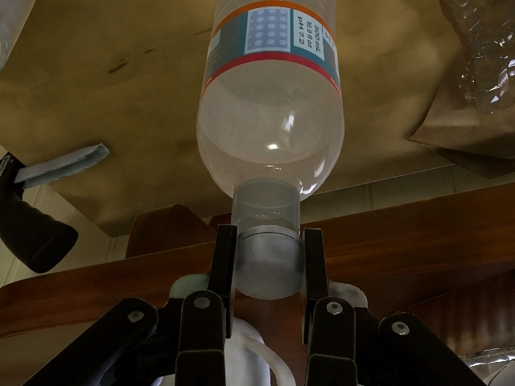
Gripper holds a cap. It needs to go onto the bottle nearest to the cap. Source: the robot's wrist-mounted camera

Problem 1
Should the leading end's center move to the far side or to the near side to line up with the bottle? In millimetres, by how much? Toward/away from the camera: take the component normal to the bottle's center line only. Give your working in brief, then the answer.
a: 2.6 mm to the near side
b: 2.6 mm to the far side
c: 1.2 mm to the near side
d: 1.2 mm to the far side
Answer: Leading end at (268, 246), bottle at (265, 232)
Gap along the axis ≈ 4.7 mm
Pushed straight on, it lands at (269, 236)
Its miss has a component of 3.8 px to the far side
Scale that way ≈ 1.44 px/mm
Offset = 3.8 / 1.44 = 2.6 mm
Answer: a
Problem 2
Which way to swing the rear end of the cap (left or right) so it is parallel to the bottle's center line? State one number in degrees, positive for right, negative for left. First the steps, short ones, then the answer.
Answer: Leading end at (268, 246)
10 mm back along its center line: (268, 269)
If it were straight, that would be at (267, 270)
The difference has a component of 0.6 px right
At about 2.79 px/mm, that's 0.6 / 2.79 = 0.2 mm
Its rear end leans asin(0.2 / 10) = 1° that way, so its leading end points left
Answer: -1
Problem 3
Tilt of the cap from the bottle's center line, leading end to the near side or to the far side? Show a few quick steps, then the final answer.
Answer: Leading end at (268, 246)
10 mm back along its center line: (268, 269)
If it were straight, that would be at (267, 270)
The difference has a component of 1.5 px to the near side
At about 1.36 px/mm, that's 1.5 / 1.36 = 1.1 mm
Its rear end leans asin(1.1 / 10) = 6° that way, so its leading end points to the far side
Answer: far side
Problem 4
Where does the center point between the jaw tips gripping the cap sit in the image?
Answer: (269, 245)
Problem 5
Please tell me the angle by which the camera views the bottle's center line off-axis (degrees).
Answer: 57°
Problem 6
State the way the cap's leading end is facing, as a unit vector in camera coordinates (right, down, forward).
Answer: [0.03, -0.73, 0.69]
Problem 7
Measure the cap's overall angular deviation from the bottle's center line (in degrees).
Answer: 7°
